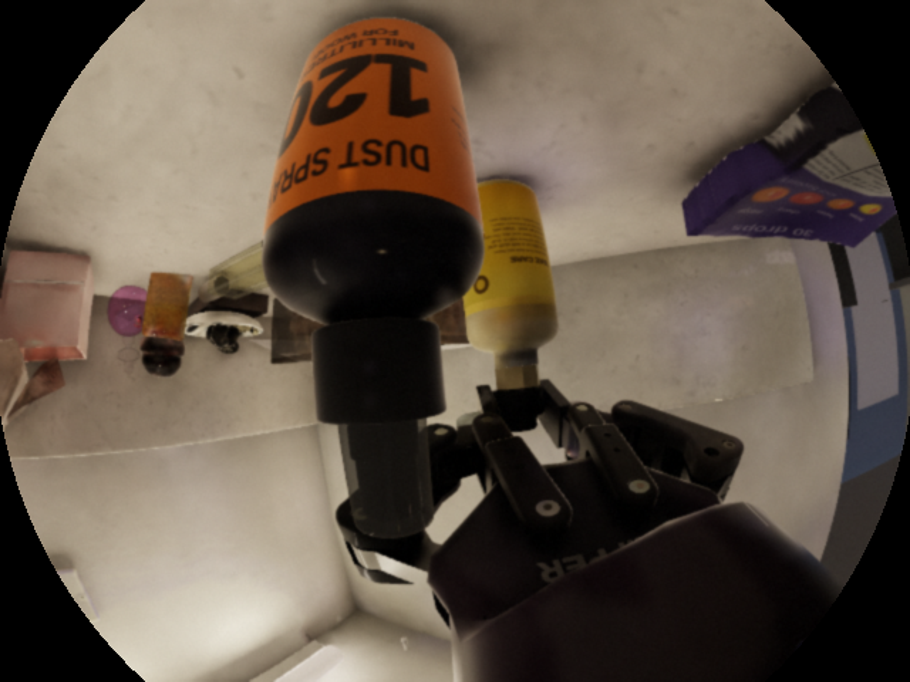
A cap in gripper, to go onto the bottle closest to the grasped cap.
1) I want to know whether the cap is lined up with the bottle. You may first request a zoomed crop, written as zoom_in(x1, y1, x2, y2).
zoom_in(440, 320, 590, 470)
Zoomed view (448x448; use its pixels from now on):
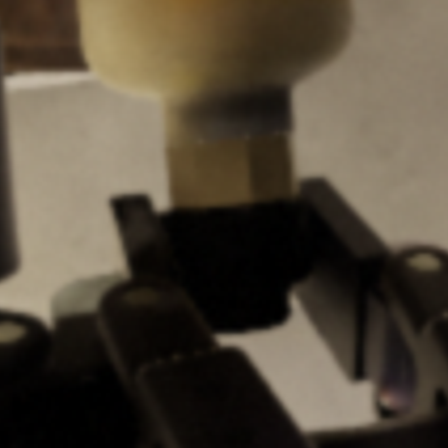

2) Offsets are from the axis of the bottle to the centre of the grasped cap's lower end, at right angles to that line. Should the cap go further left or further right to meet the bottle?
right

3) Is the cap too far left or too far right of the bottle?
left
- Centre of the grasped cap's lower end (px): (226, 205)
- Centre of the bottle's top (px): (236, 200)
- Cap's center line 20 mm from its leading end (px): (236, 321)
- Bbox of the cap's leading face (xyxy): [146, 196, 306, 214]
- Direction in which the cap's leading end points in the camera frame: [-0.09, -0.99, 0.11]

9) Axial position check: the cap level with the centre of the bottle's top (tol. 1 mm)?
Yes
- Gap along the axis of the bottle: 0.8 mm
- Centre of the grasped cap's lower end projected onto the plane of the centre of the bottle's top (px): (226, 200)
